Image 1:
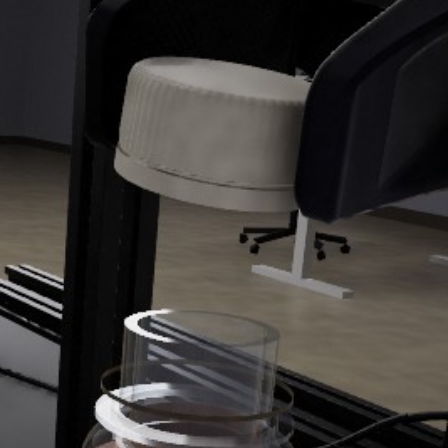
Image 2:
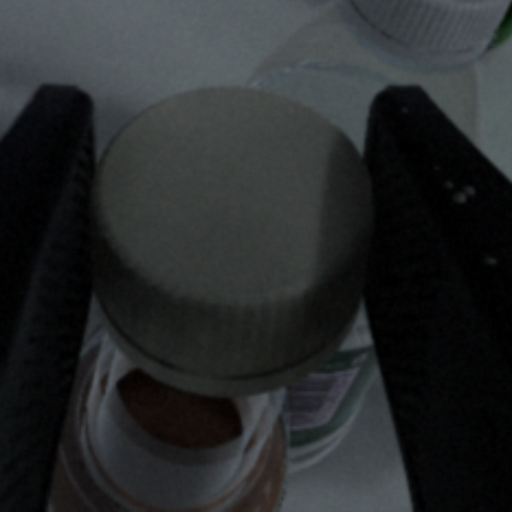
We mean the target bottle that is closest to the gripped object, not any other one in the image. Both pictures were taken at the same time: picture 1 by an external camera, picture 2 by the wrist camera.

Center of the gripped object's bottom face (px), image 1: (213, 179)
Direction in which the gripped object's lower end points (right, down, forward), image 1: [-0.14, 0.90, 0.41]
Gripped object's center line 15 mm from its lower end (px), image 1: (232, 83)
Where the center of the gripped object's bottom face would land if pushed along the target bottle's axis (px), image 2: (194, 365)
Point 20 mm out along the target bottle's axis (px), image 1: (213, 204)
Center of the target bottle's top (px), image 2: (193, 367)
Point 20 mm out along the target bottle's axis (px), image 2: (221, 289)

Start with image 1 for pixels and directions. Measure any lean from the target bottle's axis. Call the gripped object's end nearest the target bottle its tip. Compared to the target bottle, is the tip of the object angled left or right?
Left.

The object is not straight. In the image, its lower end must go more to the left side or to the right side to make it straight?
right
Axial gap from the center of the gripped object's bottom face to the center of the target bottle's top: 2.4 cm

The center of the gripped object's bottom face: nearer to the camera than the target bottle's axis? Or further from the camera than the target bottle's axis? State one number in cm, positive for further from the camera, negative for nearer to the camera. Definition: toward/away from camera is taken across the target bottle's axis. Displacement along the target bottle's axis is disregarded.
0.0

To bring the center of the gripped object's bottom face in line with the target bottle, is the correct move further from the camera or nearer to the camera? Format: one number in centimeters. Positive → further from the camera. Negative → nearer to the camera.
0.0
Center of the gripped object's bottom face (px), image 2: (228, 270)
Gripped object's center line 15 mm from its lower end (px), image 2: (233, 185)
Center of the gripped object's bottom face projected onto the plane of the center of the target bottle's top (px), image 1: (200, 327)

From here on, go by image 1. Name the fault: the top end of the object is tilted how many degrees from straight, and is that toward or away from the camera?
9 degrees toward the camera

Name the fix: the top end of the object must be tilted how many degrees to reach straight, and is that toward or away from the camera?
9 degrees away from the camera
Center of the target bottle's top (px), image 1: (201, 327)

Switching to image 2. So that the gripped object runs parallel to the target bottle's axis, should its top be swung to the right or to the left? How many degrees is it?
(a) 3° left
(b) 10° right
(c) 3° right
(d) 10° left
b

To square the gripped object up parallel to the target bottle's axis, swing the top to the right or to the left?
Right
